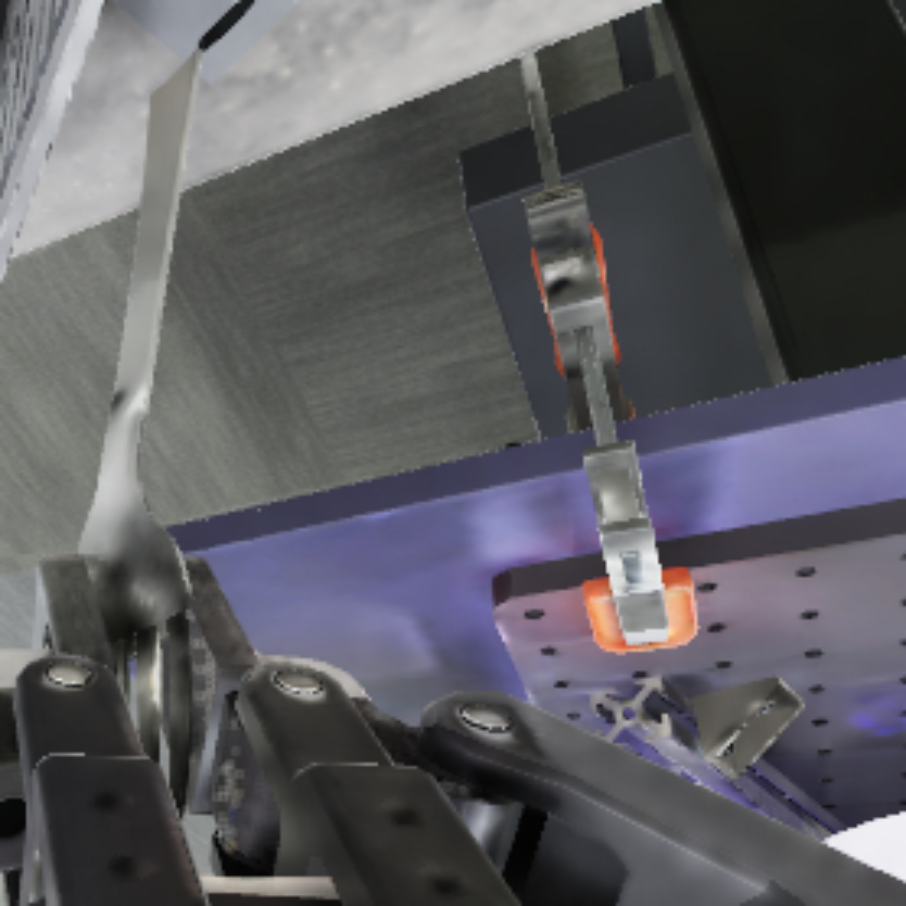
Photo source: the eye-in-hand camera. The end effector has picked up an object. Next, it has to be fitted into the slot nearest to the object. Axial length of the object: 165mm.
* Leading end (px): (176, 73)
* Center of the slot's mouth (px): (226, 23)
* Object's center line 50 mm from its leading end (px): (163, 239)
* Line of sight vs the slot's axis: 30 deg
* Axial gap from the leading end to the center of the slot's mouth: 15.9 mm
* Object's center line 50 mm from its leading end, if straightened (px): (160, 233)
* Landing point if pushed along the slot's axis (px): (180, 30)

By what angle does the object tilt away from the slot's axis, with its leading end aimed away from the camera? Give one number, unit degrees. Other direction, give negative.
-1

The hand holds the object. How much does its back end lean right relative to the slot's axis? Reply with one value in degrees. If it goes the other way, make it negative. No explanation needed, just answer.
1

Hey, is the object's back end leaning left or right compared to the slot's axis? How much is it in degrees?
Right, 1 deg
